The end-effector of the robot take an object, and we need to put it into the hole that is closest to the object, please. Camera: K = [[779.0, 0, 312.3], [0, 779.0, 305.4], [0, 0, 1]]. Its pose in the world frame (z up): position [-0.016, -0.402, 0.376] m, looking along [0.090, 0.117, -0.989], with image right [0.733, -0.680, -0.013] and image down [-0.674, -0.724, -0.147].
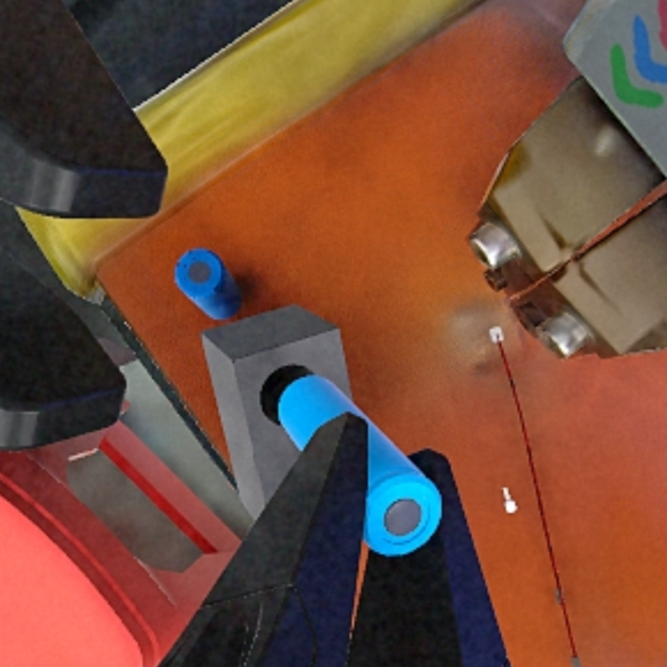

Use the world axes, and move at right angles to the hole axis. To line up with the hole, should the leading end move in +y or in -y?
-y
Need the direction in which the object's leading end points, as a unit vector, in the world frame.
[0.02, 0.49, -0.87]
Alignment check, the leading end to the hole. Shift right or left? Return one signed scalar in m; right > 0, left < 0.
0.004
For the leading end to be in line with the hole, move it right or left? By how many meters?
Right, 0.004 m
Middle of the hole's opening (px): (290, 395)
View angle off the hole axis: 26 degrees
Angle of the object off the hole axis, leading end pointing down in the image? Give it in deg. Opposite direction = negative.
-3
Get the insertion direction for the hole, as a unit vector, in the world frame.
[-0.06, 0.48, -0.87]
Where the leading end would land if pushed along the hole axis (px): (275, 378)
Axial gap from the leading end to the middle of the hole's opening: 0.023 m
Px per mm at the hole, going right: 3.8
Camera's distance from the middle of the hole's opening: 19.3 cm
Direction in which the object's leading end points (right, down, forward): [-0.31, -0.24, 0.92]
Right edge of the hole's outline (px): (320, 392)
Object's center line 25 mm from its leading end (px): (348, 452)
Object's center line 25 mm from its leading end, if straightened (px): (356, 444)
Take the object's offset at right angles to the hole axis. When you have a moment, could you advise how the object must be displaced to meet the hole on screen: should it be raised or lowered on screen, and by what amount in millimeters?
Lowered, 5 mm
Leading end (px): (308, 405)
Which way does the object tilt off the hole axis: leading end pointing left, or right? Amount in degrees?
Right, 3 degrees
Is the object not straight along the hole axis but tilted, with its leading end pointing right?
Yes
